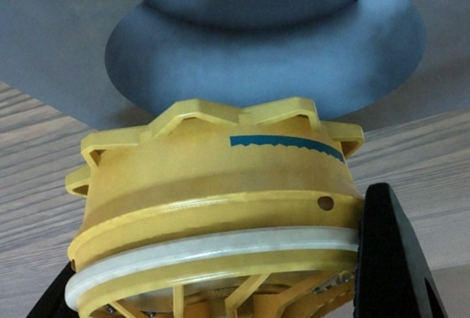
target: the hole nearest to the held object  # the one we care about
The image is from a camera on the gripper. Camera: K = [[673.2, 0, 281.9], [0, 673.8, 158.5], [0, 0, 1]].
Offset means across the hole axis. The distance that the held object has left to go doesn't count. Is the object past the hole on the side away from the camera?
Yes
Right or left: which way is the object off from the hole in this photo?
It's off to the left.
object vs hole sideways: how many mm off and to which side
10 mm, left
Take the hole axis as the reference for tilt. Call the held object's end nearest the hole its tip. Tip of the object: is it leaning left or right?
Left.
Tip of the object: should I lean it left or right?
Right.
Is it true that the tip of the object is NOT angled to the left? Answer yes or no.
no
